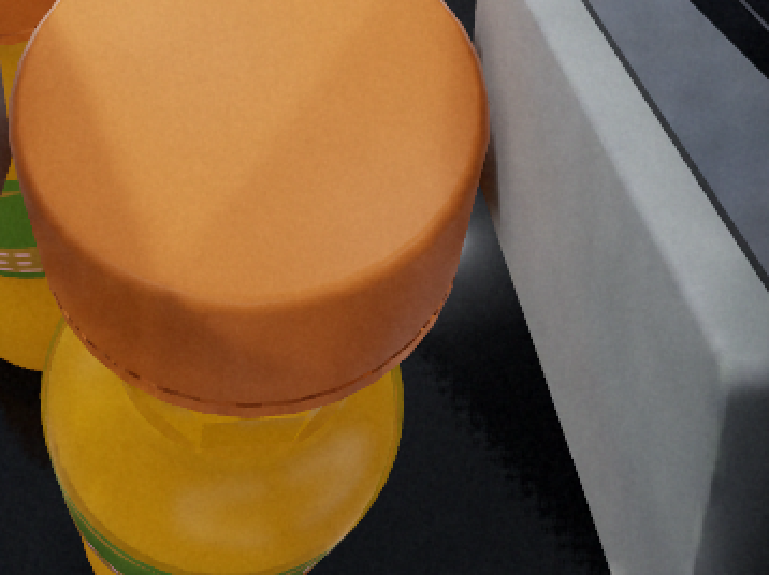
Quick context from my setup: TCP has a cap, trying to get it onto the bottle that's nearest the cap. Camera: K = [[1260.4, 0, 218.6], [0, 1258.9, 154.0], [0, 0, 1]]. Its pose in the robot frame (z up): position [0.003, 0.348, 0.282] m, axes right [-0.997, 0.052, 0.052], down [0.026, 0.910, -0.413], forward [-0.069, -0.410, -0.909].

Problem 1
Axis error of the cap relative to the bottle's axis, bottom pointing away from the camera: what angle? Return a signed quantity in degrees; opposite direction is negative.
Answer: -7
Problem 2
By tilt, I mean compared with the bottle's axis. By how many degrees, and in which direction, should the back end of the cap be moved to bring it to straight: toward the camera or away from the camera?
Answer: 7°, toward the camera
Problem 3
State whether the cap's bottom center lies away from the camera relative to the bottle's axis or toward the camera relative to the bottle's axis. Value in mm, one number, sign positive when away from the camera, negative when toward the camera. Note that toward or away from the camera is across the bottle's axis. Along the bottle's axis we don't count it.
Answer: -5.1
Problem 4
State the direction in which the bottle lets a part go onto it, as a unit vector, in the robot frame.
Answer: [0.00, 0.00, -1.00]
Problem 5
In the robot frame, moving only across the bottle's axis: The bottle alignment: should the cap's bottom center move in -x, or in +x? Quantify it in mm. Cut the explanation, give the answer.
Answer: -x, 2.2 mm
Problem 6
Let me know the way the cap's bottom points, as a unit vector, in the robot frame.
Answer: [-0.07, 0.14, -0.99]
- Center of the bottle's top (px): (243, 301)
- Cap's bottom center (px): (249, 220)
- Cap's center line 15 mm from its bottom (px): (247, 112)
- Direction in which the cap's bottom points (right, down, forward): [0.03, 0.53, 0.85]
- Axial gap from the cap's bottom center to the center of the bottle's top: 35.2 mm
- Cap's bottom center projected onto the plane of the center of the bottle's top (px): (224, 345)
